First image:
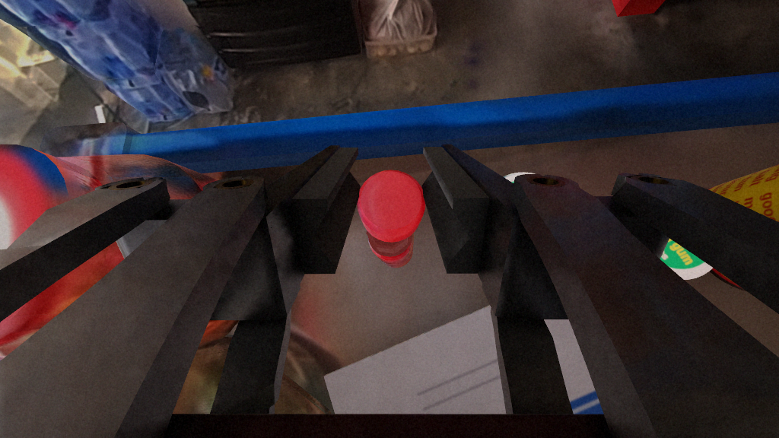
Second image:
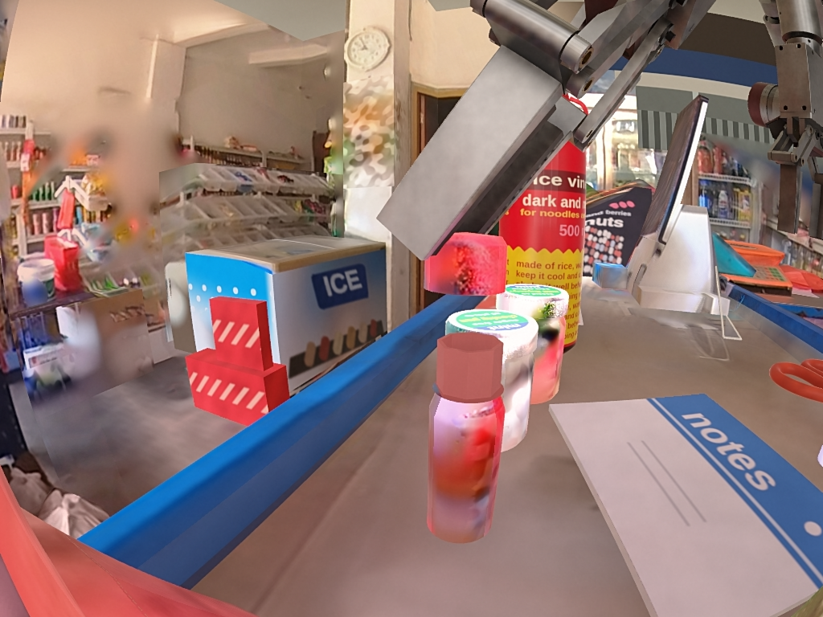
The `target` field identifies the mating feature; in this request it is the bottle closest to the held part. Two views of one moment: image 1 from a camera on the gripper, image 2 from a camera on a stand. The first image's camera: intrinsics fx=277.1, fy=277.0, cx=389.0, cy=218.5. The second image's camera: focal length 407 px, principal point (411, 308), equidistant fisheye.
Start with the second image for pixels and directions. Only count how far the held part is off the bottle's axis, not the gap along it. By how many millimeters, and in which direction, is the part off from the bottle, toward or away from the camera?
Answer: 4 mm away from the camera
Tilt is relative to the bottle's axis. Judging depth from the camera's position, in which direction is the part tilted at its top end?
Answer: Away from the camera's position
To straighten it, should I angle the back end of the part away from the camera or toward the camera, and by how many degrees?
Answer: Toward the camera, 4 degrees
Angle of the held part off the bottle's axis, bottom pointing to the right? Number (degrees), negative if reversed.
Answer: -1
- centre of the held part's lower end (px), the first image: (391, 212)
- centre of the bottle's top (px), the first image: (387, 228)
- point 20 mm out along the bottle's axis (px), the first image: (384, 218)
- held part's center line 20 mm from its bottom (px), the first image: (391, 199)
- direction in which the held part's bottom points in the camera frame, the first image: [0.01, 0.25, 0.97]
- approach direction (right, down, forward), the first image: [0.07, 0.25, 0.97]
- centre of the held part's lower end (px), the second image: (464, 289)
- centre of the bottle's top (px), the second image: (470, 341)
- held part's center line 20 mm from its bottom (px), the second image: (466, 233)
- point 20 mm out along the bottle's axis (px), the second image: (472, 286)
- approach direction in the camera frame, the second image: [0.01, 0.97, 0.24]
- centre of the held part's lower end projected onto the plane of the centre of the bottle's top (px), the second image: (463, 337)
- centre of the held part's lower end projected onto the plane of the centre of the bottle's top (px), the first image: (393, 221)
